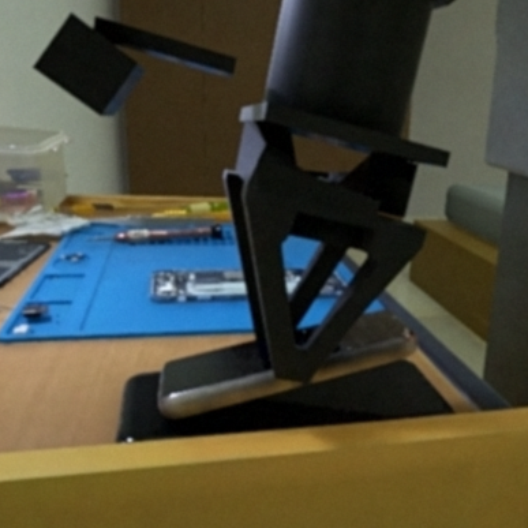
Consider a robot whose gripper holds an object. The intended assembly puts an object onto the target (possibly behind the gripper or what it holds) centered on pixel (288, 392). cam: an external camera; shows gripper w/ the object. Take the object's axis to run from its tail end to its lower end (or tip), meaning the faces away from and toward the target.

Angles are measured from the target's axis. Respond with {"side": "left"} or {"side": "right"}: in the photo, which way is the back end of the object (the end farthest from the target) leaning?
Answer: {"side": "left"}
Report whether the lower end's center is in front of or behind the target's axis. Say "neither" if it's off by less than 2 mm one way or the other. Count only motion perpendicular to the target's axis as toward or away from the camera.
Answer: In front
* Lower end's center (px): (291, 370)
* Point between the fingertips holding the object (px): (279, 360)
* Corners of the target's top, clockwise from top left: (126, 371), (410, 355), (461, 414), (114, 445)
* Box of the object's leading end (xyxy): [165, 326, 421, 424]
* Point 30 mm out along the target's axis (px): (290, 330)
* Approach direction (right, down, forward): [-0.07, 0.95, 0.31]
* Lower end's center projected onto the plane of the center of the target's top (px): (290, 396)
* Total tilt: 13°
